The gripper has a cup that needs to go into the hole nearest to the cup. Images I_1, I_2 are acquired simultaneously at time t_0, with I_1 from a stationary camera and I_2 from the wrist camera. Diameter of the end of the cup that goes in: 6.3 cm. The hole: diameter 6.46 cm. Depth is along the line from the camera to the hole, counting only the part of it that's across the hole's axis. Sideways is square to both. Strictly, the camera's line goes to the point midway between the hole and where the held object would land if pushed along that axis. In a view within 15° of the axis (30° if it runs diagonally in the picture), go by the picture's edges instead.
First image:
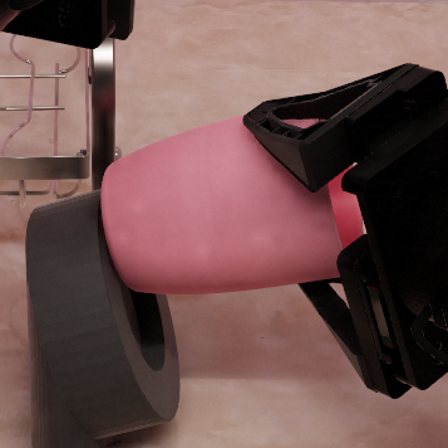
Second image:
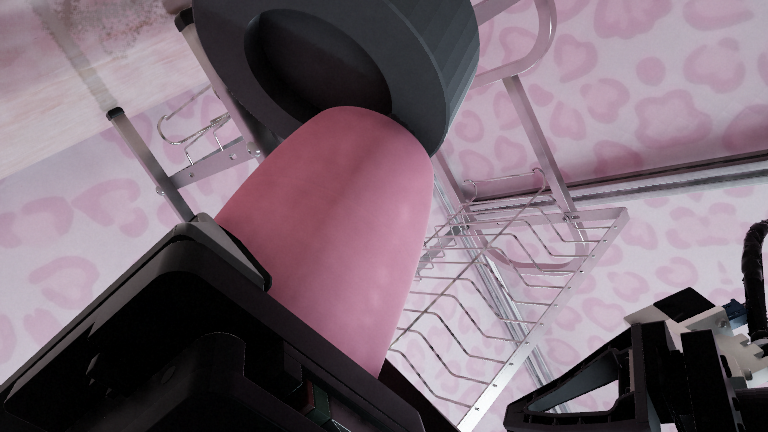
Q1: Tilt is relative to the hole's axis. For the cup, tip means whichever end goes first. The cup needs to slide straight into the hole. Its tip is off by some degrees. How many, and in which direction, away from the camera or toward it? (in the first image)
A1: 2.6 degrees, away from the camera.
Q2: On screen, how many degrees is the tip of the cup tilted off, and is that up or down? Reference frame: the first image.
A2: 3.9°, up
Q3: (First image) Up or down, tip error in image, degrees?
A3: Up 3.9°
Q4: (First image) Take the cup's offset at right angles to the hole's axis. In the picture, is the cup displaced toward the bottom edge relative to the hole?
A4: No
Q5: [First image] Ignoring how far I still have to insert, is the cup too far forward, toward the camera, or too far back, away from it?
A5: It's too far forward.
